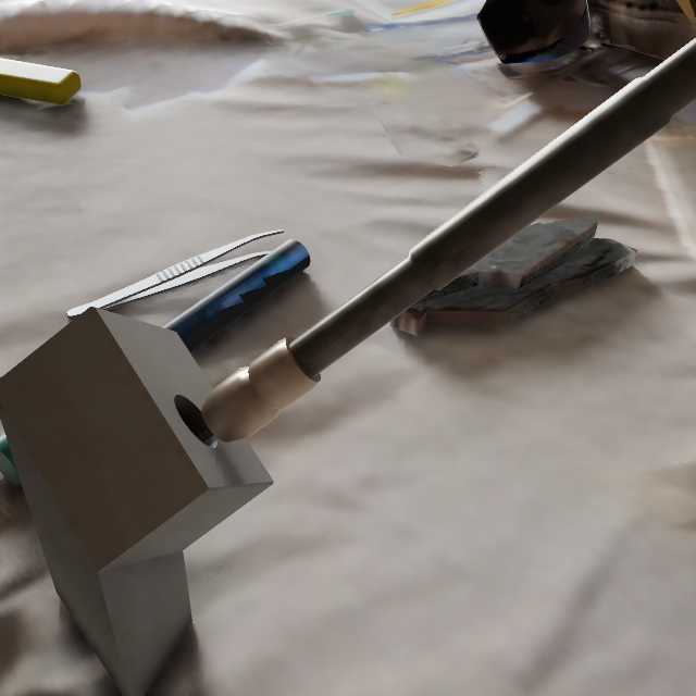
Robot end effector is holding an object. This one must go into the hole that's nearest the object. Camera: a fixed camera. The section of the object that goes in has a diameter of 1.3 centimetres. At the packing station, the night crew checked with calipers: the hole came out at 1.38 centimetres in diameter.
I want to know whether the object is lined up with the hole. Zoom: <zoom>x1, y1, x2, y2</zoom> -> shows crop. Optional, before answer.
<zoom>90, 240, 390, 540</zoom>
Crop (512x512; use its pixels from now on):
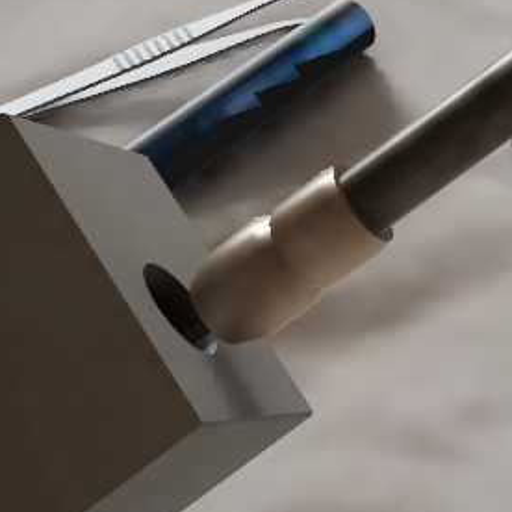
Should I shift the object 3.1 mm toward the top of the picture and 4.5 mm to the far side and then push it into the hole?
Not yet. That move goes the wrong way. Tilt the object's tail end 8 deg to the far side, pivoting on its leading end. Move the object 3.1 mm toward the top of the picture and 4.5 mm to the near side. Then push it straight in.
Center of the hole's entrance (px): x=180, y=308
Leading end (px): x=210, y=316
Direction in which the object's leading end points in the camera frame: [-0.78, 0.57, 0.27]
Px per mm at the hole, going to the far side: 2.5
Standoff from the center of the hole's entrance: 1.0 mm
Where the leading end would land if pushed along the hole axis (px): x=204, y=320
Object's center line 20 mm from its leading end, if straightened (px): x=332, y=223
